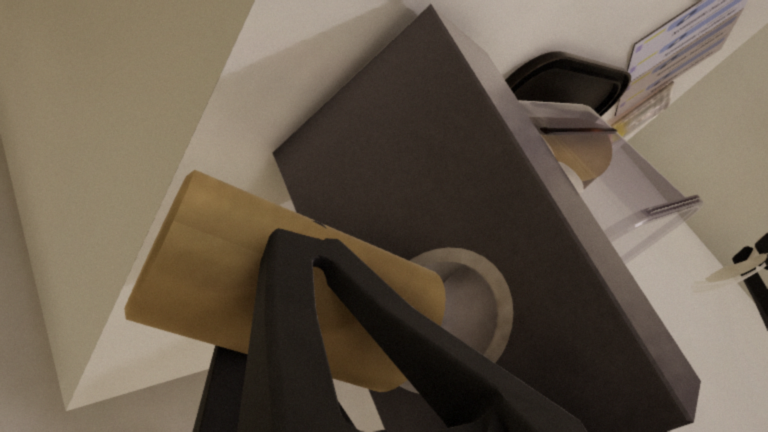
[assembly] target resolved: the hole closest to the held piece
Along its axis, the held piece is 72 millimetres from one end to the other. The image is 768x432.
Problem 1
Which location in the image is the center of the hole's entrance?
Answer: (435, 321)

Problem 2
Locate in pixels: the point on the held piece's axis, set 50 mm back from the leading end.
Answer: (241, 272)

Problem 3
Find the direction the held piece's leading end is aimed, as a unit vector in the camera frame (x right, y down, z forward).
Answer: [0.84, 0.39, 0.38]

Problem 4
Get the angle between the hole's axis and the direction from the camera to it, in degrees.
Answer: 29°

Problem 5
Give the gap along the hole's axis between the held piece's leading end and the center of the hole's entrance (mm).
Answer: 18.6 mm

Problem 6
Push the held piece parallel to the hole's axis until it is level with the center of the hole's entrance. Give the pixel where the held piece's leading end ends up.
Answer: (434, 324)

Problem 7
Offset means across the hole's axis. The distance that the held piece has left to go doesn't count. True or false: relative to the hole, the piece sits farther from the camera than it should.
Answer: True

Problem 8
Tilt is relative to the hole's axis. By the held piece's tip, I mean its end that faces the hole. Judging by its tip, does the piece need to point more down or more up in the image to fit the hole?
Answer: up

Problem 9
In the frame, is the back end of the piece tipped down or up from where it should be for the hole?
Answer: up

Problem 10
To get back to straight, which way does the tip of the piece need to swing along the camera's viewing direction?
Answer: Away from the camera

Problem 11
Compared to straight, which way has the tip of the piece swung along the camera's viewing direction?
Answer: Toward the camera

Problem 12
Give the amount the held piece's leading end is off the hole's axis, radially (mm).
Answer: 1.1 mm
